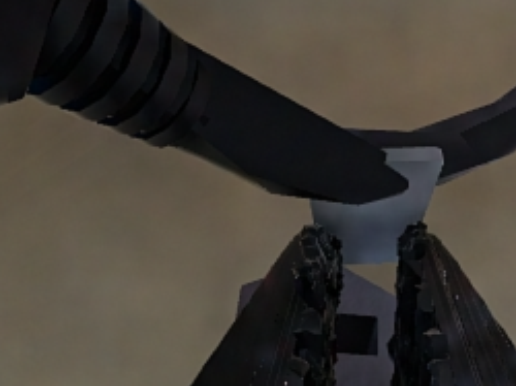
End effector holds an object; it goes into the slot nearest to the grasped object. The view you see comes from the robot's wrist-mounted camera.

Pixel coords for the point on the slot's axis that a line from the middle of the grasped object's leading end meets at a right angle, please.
(334, 257)
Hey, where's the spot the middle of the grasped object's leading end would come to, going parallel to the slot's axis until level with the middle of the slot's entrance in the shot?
(347, 332)
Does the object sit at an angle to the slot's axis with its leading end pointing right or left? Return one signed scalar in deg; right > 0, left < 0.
3
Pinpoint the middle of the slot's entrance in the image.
(321, 331)
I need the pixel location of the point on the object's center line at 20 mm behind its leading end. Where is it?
(370, 203)
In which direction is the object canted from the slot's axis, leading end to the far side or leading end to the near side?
far side
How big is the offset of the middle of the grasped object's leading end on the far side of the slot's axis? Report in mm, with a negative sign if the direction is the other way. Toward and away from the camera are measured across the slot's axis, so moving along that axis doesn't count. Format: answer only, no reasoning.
0.8
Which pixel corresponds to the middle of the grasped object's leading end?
(365, 259)
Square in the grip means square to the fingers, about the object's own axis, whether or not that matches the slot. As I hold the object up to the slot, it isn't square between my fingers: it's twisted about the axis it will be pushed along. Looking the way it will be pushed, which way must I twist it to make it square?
Clockwise
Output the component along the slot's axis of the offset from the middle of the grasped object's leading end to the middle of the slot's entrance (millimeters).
18.6
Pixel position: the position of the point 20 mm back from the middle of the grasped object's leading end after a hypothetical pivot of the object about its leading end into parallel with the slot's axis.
(392, 148)
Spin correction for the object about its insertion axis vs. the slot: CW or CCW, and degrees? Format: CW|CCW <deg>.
CW 6
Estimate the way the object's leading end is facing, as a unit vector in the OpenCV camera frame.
[-0.10, 0.32, 0.94]
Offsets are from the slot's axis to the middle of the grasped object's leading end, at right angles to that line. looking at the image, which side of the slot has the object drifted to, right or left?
right
